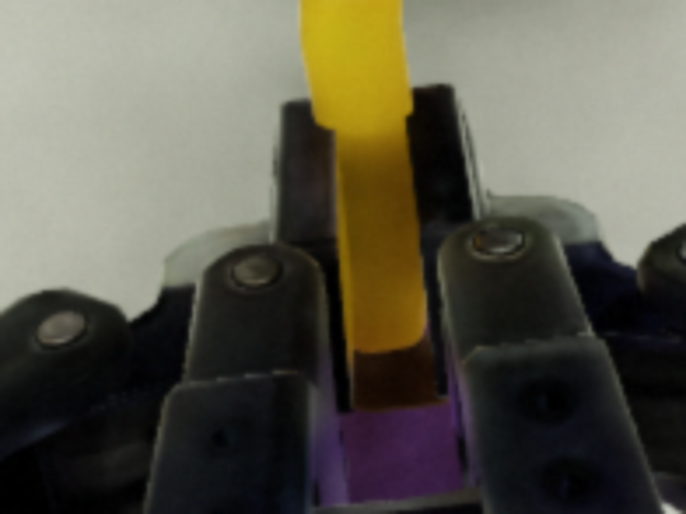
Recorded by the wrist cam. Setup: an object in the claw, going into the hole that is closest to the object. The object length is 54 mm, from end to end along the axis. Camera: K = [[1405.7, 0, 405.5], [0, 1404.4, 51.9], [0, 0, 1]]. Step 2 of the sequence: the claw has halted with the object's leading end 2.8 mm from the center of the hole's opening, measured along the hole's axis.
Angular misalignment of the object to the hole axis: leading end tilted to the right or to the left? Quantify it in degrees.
0°
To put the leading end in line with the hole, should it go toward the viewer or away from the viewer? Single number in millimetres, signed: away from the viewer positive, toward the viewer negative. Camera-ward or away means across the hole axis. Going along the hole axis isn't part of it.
-4.3
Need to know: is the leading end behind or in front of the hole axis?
Behind
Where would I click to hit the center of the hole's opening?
[400, 371]
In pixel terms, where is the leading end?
[384, 335]
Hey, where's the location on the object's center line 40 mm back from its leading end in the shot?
[356, 60]
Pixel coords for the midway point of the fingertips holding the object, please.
[371, 163]
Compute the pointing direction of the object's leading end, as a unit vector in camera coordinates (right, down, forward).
[0.07, 0.91, 0.42]
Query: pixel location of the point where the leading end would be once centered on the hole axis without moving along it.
[399, 353]
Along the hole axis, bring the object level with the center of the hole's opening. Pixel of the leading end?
[385, 352]
